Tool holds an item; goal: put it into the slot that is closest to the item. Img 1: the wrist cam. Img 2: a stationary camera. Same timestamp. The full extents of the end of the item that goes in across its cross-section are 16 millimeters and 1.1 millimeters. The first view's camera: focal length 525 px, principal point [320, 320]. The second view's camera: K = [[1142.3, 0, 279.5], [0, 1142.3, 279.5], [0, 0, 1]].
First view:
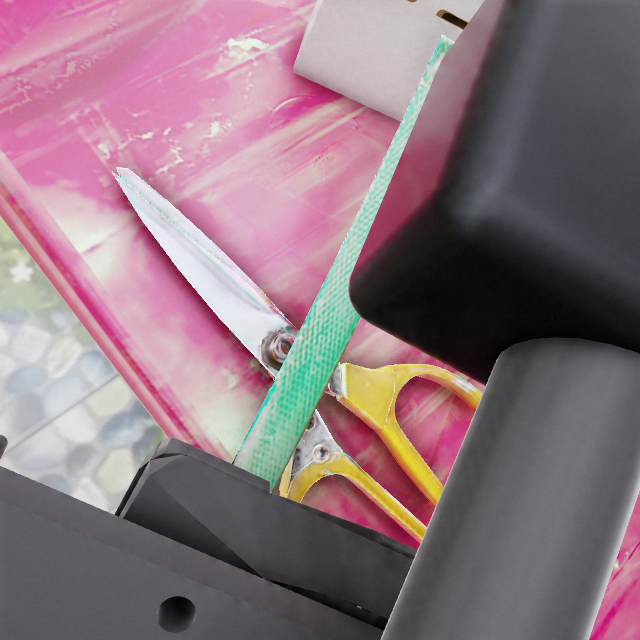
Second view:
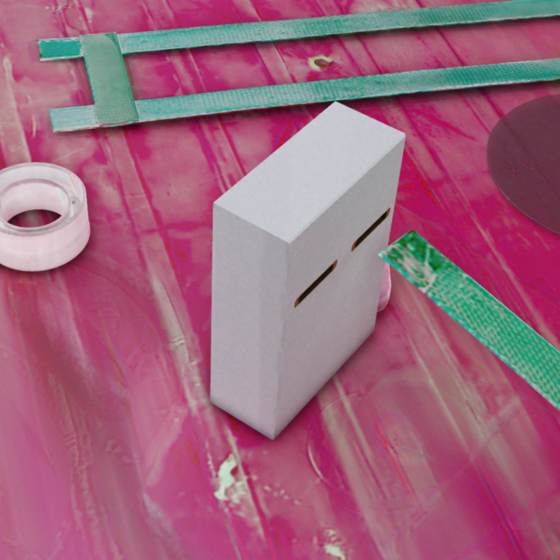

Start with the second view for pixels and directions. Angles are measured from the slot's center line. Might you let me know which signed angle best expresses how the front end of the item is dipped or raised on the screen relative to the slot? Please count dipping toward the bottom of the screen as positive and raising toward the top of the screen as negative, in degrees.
-14.3°
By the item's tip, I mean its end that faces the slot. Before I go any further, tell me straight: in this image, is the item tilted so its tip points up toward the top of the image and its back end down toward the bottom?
Yes
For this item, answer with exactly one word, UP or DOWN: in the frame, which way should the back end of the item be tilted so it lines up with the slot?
UP
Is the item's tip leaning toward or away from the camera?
It's leaning toward the camera.
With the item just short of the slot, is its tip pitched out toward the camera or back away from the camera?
Out toward the camera
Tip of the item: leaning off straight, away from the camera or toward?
Toward
